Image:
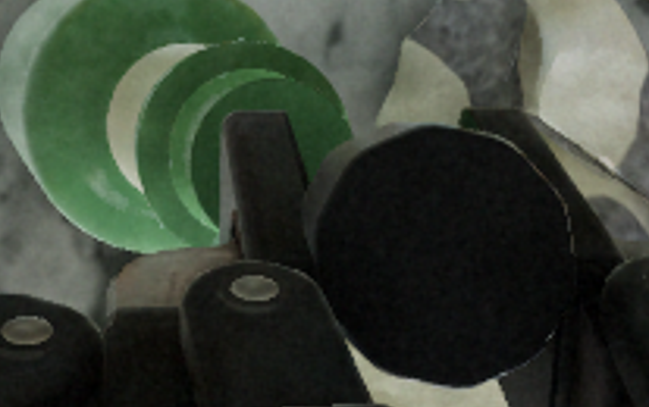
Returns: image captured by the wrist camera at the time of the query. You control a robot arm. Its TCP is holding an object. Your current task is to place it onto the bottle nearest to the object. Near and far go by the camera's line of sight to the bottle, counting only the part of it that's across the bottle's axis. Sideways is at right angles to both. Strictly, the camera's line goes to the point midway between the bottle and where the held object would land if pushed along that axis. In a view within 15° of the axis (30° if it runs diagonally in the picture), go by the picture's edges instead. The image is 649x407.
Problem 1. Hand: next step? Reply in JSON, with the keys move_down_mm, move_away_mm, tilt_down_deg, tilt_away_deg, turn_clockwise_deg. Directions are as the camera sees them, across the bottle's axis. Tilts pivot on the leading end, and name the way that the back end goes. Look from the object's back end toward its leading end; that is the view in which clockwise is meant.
{"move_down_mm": -1.1, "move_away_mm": -6.7, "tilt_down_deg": -1, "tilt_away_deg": 8, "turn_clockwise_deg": 0}

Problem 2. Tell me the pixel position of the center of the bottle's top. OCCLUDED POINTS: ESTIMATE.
(274, 163)

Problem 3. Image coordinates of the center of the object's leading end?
(412, 240)

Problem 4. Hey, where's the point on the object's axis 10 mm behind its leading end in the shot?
(433, 252)

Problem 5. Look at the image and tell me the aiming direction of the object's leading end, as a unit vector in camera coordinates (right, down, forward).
[0.01, 0.11, 0.99]

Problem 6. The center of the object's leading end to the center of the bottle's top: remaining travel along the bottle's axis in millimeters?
Hard to tell when looking along the axis: about 21 to 40 mm. A look from the side would settle it.

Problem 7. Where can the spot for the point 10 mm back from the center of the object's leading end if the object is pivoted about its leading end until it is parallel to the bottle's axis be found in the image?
(449, 258)

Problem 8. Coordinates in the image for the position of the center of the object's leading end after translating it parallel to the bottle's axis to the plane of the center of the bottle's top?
(321, 196)
